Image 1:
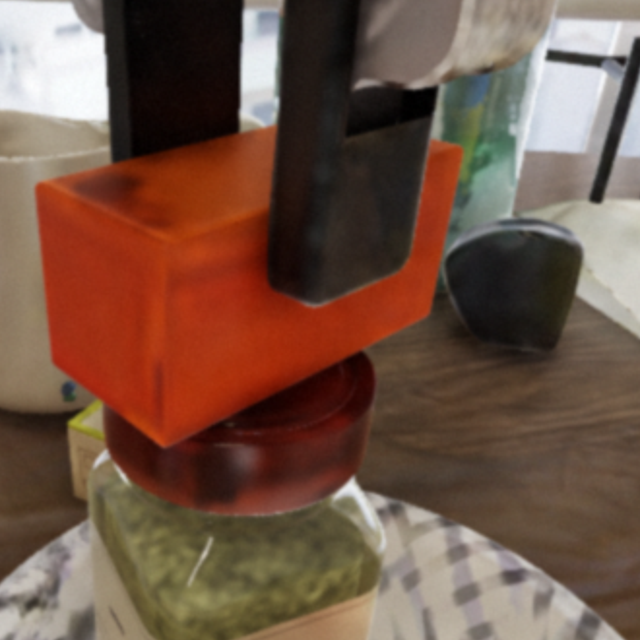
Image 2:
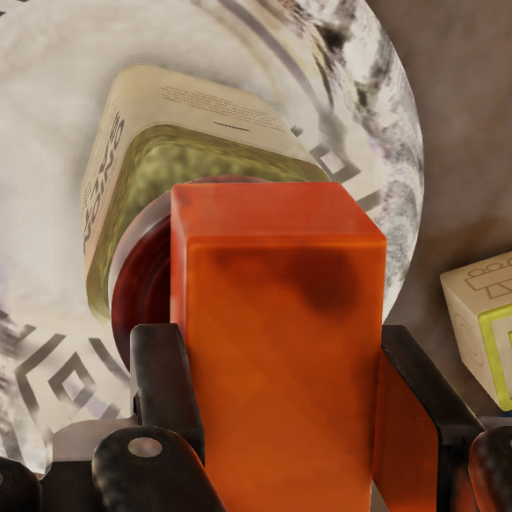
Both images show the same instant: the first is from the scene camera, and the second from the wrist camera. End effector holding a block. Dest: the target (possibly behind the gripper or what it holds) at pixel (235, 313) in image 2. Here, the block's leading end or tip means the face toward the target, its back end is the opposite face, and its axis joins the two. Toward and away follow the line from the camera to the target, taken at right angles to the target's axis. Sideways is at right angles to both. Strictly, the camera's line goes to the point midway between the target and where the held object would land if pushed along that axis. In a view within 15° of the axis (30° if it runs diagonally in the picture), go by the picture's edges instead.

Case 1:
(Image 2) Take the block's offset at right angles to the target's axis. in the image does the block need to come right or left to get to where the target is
left
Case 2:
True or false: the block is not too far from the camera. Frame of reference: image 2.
False
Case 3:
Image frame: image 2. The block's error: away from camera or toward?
Away from the camera.
